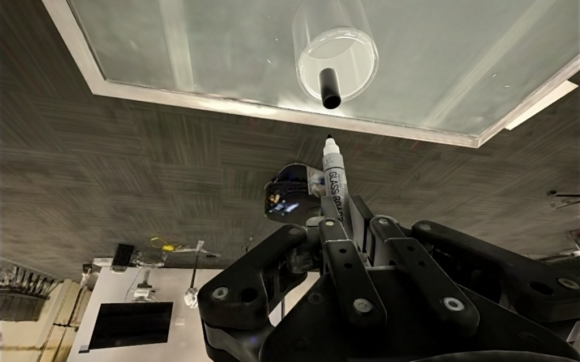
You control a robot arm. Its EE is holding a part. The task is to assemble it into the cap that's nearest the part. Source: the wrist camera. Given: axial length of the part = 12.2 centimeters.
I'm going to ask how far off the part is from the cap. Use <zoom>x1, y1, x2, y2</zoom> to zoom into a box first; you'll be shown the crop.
<zoom>260, 70, 360, 170</zoom>
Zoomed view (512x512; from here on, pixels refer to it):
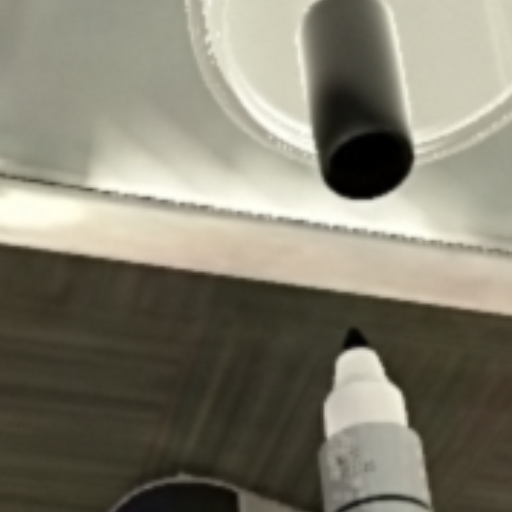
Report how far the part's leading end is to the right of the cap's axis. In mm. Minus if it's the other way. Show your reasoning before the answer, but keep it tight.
Leading end at [352, 329], cap at [367, 165]
Gap along the axis ≈ 30.1 mm
Pushed straight in, it lands at [334, 203]
Its miss has a component of 39.2 px left
Scale that way ≈ 5.89 px/mm
Offset = 39.2 / 5.89 = 6.7 mm
Answer: -6.7
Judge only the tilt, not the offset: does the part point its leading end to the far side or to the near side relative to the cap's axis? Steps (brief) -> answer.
Leading end at [352, 329]
30 mm back along its center line: [374, 483]
If it were straight, that would be at [374, 477]
The difference has a component of 5.7 px to the far side
At about 3.85 px/mm, that's 5.7 / 3.85 = 1.5 mm
Its rear end leans asin(1.5 / 30) = 3° that way, so its leading end points to the near side
Answer: near side
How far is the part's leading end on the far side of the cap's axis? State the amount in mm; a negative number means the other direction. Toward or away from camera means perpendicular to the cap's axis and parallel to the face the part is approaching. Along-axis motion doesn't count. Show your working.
Leading end at [352, 329], cap at [367, 165]
Gap along the axis ≈ 30.1 mm
Pushed straight in, it lands at [334, 203]
Its miss has a component of 30.0 px to the far side
Scale that way ≈ 4.46 px/mm
Offset = 30.0 / 4.46 = 6.7 mm
Answer: 6.7
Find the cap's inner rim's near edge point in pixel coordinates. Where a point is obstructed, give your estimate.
[363, 133]
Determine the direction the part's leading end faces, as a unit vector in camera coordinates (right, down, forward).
[-0.03, -0.87, 0.49]
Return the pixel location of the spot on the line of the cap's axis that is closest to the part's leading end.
[389, 293]
